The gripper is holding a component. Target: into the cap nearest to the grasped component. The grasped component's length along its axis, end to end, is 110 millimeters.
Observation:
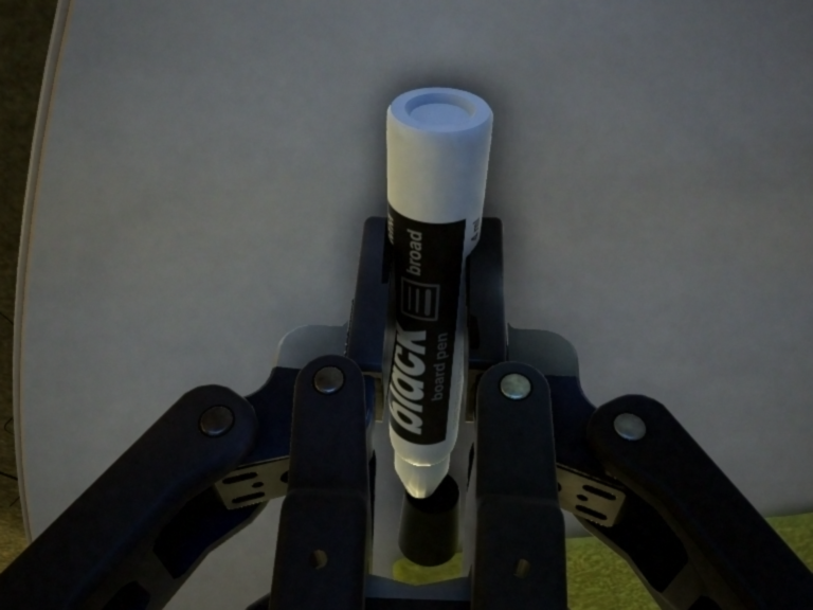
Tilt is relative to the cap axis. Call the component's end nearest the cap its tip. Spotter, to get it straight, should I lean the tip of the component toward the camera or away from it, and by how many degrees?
Toward the camera, 2°

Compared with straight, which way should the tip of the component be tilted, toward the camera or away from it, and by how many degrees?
Toward the camera, 2°

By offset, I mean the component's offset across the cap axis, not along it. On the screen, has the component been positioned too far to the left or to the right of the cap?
It has been positioned too far to the left.

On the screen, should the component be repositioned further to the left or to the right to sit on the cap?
It should be repositioned further to the right.
